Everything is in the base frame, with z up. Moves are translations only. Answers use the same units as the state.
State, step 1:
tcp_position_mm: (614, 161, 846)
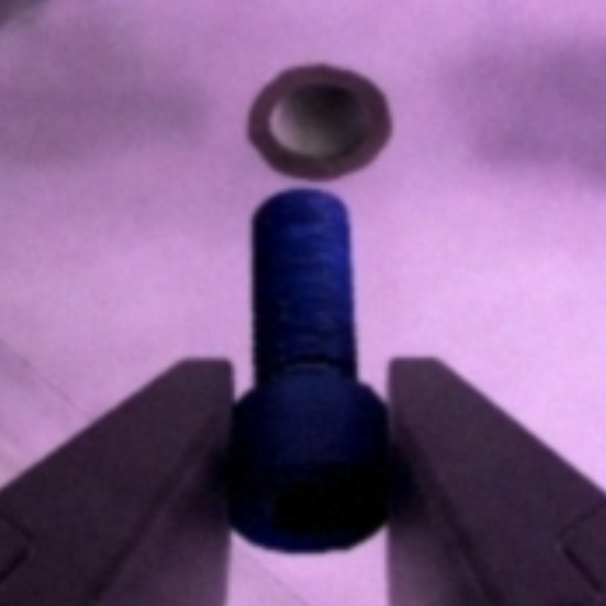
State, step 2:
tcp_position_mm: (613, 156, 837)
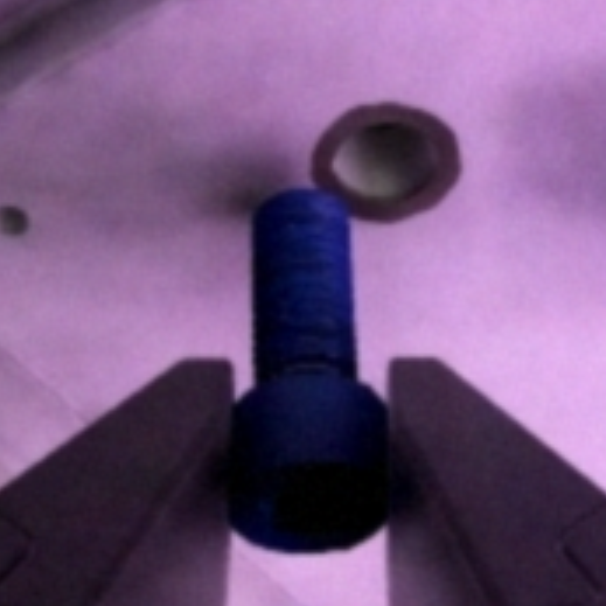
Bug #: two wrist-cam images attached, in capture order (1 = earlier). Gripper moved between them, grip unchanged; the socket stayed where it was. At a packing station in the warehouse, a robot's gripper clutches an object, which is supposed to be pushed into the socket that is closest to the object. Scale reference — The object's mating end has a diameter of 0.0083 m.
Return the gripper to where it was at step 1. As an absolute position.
(614, 161, 846)
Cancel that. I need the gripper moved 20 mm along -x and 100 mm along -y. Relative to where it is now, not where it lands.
(-20, -100, 0)
